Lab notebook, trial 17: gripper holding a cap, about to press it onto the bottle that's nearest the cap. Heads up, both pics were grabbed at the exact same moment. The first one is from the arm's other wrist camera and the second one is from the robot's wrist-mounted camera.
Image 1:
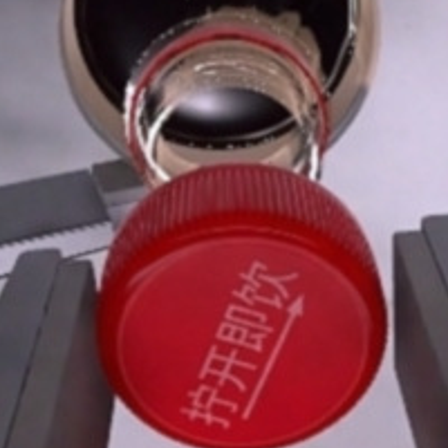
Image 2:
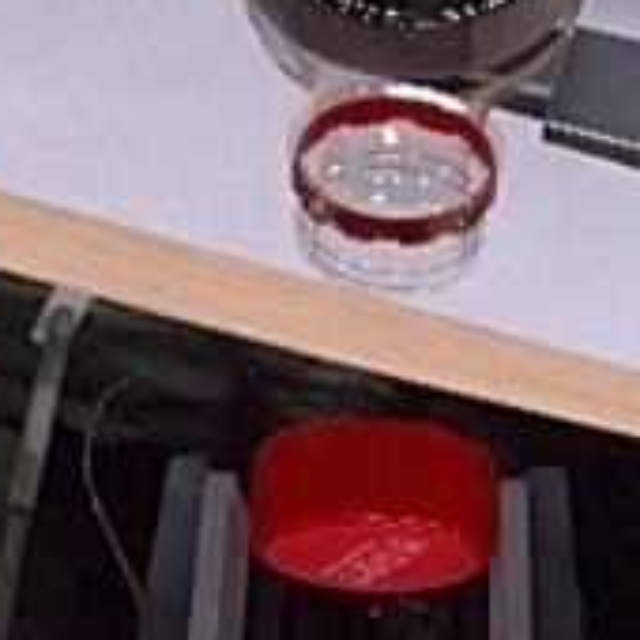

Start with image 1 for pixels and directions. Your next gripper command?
It's lined up and straight, so push it straight on.
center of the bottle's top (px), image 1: x=231, y=162
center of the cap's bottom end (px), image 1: x=240, y=283
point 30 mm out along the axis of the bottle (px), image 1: x=241, y=269
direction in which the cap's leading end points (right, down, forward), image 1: [-0.05, -0.48, 0.87]
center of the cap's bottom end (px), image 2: x=375, y=465
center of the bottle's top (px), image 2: x=388, y=251
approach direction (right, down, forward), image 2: [0.04, -0.83, 0.55]
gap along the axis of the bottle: 32.3 mm
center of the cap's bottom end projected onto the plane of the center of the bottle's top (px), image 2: x=390, y=249
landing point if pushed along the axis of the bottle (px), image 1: x=230, y=165
